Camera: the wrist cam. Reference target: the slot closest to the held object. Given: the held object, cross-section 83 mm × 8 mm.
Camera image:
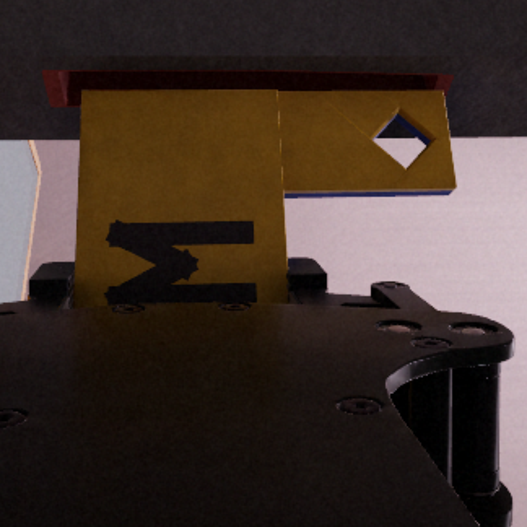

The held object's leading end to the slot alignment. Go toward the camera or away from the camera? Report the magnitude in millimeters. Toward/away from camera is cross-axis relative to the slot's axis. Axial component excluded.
0 mm
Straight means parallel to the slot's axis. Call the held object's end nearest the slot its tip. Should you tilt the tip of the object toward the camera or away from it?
away
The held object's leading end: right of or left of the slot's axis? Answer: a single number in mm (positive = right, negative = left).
3
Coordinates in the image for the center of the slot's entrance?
(250, 88)
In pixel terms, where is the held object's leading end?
(265, 96)
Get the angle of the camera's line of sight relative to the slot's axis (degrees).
50
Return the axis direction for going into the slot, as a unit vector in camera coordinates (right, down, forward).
[-0.04, -0.81, 0.59]
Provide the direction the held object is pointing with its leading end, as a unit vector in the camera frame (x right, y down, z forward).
[-0.04, -0.93, 0.36]
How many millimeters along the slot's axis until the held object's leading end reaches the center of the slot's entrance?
3 mm
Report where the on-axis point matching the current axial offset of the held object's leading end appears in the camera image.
(251, 98)
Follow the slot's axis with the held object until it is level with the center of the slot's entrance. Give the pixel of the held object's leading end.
(264, 86)
